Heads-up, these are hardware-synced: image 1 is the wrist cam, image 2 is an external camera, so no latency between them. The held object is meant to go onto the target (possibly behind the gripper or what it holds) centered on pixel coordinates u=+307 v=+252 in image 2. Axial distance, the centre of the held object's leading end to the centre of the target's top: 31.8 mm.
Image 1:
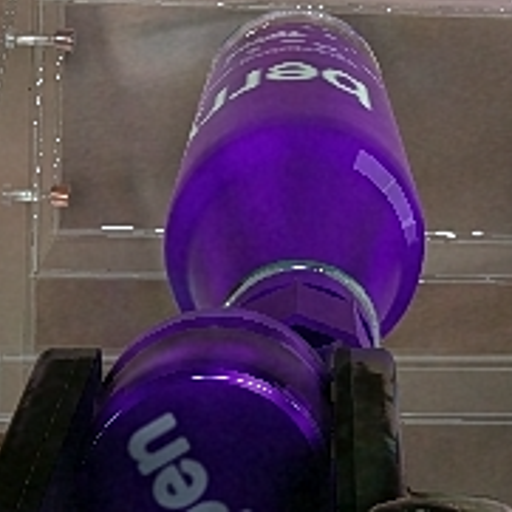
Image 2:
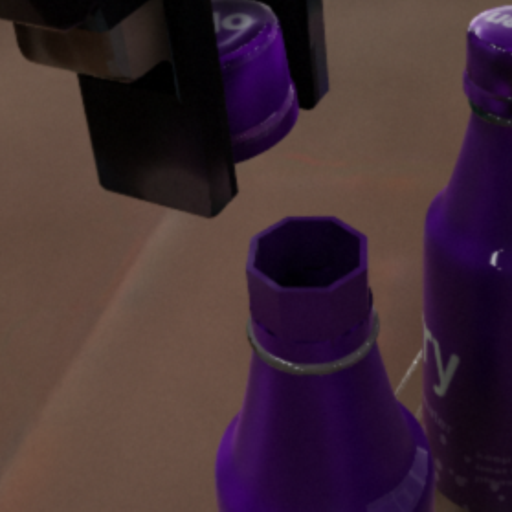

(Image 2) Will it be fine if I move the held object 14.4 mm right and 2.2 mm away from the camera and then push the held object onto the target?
Not yet. Swing the held object's rear end 5° right, pivoting on its leading end. Then make that move, and guide it straight on.
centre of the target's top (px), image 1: [296, 396]
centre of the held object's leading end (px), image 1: [218, 431]
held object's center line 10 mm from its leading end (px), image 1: [210, 467]
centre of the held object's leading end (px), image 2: [213, 122]
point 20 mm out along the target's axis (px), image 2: [301, 164]
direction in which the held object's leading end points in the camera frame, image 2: [0.18, 0.83, 0.53]
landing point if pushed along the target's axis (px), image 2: [231, 267]
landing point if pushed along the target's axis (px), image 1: [230, 322]
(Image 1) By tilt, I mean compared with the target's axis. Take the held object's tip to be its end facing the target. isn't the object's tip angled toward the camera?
no
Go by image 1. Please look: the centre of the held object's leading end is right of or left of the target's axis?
left
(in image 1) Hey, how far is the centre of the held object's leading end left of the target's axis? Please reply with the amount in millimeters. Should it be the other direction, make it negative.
9.8
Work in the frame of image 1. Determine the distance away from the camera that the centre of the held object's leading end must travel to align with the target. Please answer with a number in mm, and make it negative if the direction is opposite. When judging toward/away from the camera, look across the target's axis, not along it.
10.7
